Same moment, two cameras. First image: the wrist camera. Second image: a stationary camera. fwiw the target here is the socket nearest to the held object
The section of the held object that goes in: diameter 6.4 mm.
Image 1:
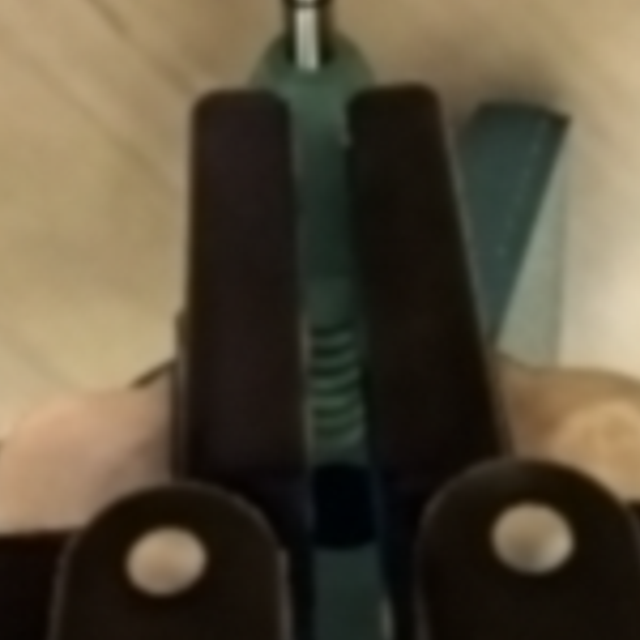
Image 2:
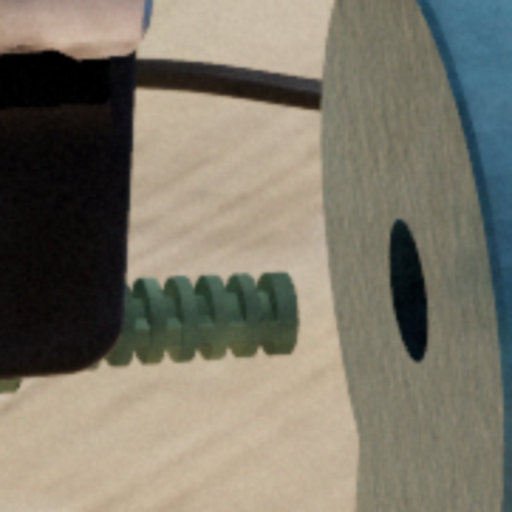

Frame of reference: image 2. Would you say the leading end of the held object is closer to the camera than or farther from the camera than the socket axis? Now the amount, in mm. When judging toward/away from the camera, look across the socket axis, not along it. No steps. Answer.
Closer, 0.4 mm
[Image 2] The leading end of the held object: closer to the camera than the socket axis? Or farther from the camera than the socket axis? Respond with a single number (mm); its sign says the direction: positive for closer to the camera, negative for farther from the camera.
0.4
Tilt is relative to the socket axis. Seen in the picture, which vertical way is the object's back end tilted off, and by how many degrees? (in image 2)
Up, 4°
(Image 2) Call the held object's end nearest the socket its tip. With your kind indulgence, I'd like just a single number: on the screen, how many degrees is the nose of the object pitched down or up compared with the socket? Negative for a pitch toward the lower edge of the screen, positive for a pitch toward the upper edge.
-4°
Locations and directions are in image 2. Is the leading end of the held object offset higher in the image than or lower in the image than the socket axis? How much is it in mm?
Lower, 0.4 mm
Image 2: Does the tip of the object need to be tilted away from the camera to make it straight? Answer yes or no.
no
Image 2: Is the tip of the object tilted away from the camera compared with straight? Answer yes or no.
yes
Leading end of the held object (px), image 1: (328,423)
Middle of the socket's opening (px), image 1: (337,505)
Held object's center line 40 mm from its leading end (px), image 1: (309,10)
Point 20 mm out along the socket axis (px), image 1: (331,311)
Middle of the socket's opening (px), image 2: (408,290)
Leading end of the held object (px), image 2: (288,313)
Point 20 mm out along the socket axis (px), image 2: (121,329)
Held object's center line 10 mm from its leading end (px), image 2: (144,321)
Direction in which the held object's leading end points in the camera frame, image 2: [0.94, -0.06, 0.33]
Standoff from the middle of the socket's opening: 8.6 mm
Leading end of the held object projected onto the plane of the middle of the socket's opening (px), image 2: (410,296)
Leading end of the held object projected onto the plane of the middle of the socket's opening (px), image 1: (331,503)
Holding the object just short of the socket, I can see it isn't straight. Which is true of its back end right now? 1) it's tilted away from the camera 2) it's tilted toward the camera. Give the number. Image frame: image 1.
2
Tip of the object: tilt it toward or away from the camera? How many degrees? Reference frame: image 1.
Toward, 5°
